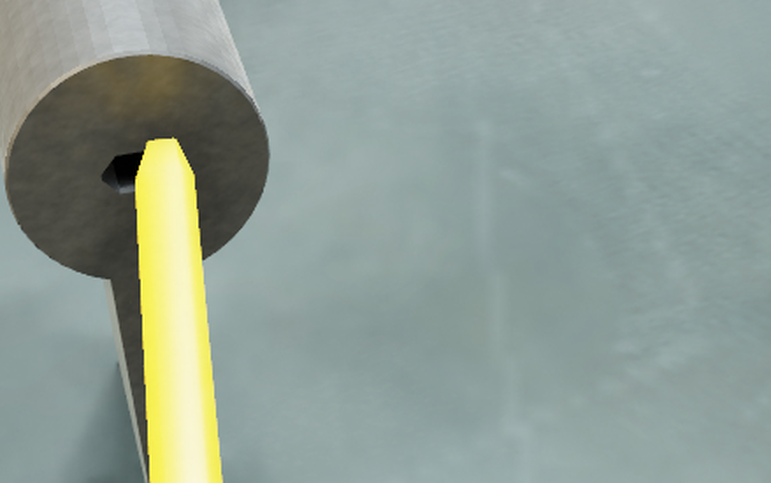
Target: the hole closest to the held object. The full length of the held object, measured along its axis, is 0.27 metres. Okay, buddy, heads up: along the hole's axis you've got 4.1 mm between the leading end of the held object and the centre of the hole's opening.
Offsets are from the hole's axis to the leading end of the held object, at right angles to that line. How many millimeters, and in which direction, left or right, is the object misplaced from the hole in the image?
3.6 mm, right
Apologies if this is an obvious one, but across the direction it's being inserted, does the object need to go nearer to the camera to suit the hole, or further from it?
further
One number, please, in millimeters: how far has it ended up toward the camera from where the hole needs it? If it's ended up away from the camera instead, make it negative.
+5.6 mm
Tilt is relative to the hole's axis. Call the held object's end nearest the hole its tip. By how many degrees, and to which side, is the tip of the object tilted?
6° to the right
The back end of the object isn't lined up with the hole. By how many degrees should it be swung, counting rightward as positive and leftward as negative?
+6°
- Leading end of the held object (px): (162, 141)
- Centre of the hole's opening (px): (138, 171)
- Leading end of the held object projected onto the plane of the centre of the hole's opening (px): (156, 123)
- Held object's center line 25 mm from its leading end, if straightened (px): (196, 260)
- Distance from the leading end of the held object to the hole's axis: 6.7 mm
